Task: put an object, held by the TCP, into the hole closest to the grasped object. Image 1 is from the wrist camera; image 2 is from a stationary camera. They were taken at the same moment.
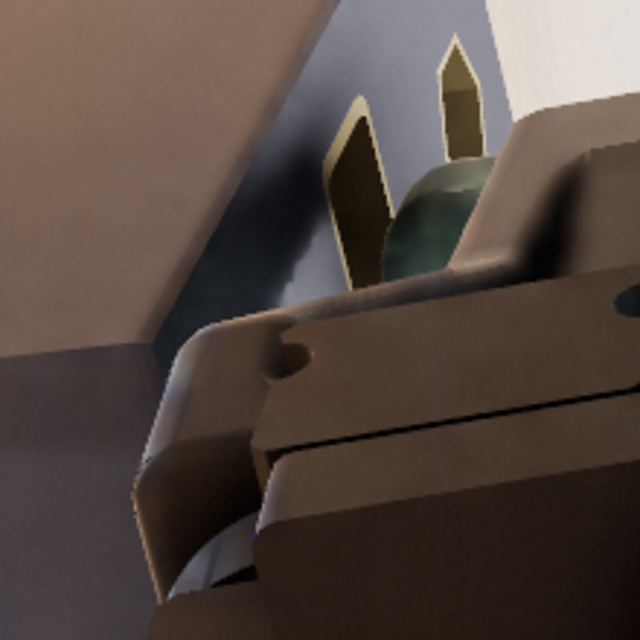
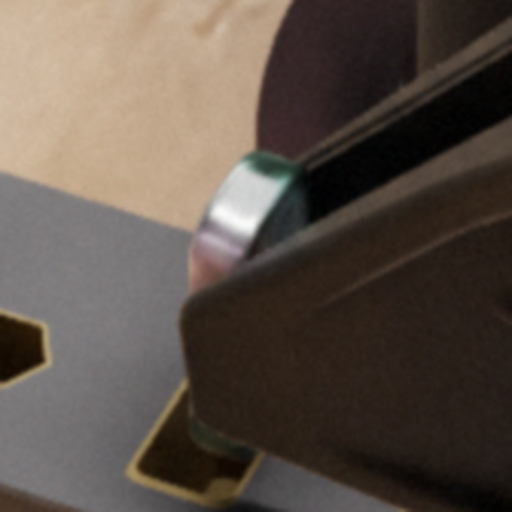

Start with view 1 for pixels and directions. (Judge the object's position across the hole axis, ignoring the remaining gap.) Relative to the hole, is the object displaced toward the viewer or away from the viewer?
Toward the viewer
